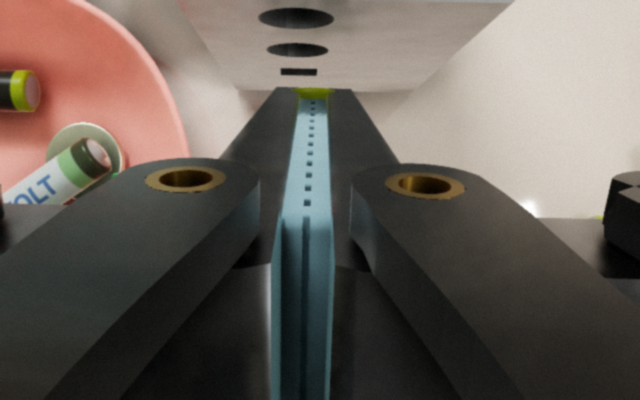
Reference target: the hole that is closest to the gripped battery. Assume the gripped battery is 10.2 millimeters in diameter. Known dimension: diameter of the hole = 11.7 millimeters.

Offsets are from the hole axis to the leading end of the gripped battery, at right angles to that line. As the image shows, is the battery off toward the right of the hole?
Yes

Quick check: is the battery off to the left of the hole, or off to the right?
It's off to the right.

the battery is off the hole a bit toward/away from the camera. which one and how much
toward, 4 mm
